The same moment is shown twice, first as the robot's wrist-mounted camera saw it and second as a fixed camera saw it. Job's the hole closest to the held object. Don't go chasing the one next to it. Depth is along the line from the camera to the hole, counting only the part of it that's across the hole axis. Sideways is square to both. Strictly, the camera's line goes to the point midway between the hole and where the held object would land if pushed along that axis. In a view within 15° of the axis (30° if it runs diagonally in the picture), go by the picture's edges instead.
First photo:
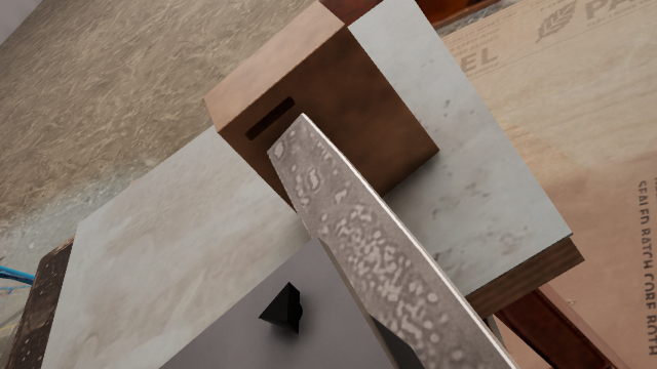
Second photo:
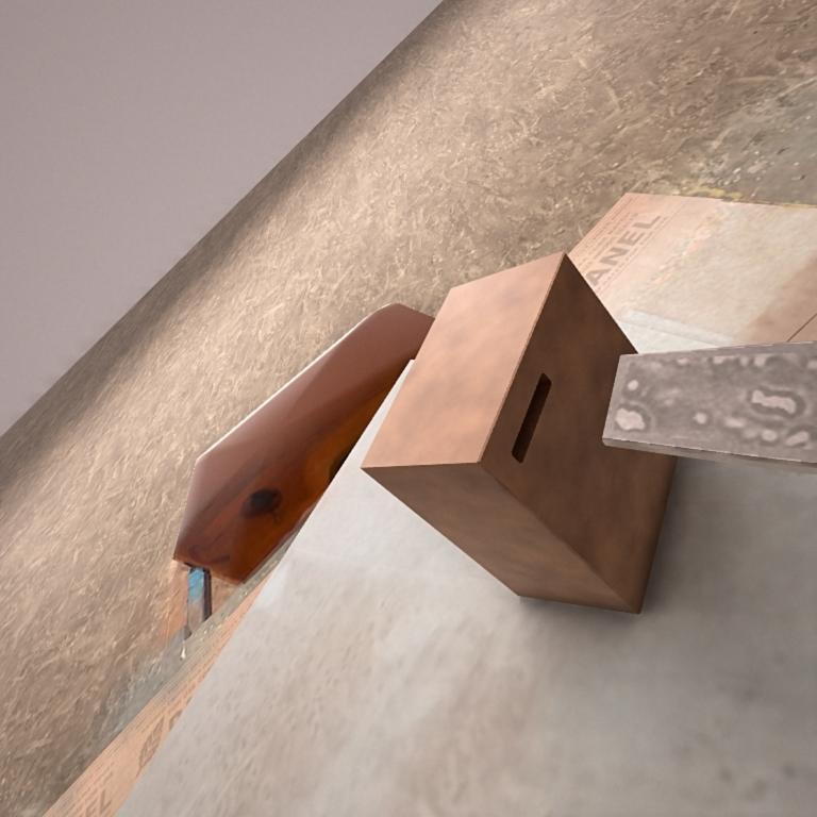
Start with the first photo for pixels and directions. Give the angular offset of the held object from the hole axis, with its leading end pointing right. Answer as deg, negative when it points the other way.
-3

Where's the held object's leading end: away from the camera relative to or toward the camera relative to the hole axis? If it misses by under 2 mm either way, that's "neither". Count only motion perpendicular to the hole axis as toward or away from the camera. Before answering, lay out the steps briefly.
The first photo: leading end at x=286, y=134, hole at x=270, y=118
The second photo: leading end at x=613, y=399, hole at x=532, y=416
Let g be the gap along the axis, d the offset away from the first photo's camera, and s the offset to the right in the first photo
s ≈ 2.4 mm
In the first photo it looks 7.8 mm out along the axis: 0.42 g + 0.91 d - 0.01 s = 7.8
In the second photo it looks 16.2 mm out along the axis: 0.8 g + 0.38 d + 0.47 s = 16.2
Solving: g = 18.9 mm, d = -0.1 mm
So: neither

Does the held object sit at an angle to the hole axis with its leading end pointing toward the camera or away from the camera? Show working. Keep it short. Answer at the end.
Leading end at x=286, y=134
50 mm back along its center line: x=347, y=220
If it were straight, that would be at x=325, y=200
The difference has a component of 31.1 px away from the camera
At about 2.77 px/mm, that's 31.1 / 2.77 = 11.2 mm
Its tail end leans asin(11.2 / 50) = 13° that way, so its leading end points toward the camera
So: Toward

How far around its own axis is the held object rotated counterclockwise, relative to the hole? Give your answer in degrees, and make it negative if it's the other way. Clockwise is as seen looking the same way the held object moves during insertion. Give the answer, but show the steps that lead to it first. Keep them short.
Across its leading end, its midline runs from x=268, y=154 to x=305, y=114
Matched to the hole, that would run from x=265, y=152 to x=307, y=116
So it's rolled about 10° counterclockwise
So: 10

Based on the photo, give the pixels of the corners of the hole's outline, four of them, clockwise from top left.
x=243, y=134, x=289, y=95, x=296, y=103, x=250, y=141

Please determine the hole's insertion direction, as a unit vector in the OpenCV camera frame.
[-0.28, -0.45, 0.85]

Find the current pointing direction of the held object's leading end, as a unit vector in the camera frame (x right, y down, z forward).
[-0.41, -0.57, 0.71]

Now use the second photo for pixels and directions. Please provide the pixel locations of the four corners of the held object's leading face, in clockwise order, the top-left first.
x=620, y=353, x=624, y=360, x=606, y=447, x=601, y=440

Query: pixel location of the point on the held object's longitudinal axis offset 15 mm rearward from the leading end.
x=693, y=401

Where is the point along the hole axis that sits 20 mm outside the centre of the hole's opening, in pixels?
x=613, y=407

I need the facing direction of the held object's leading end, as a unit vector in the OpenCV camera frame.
[-0.80, -0.03, 0.61]

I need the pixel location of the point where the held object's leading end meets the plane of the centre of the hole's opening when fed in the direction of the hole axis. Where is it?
x=536, y=408

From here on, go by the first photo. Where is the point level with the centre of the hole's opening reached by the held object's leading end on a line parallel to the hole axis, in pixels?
x=275, y=114
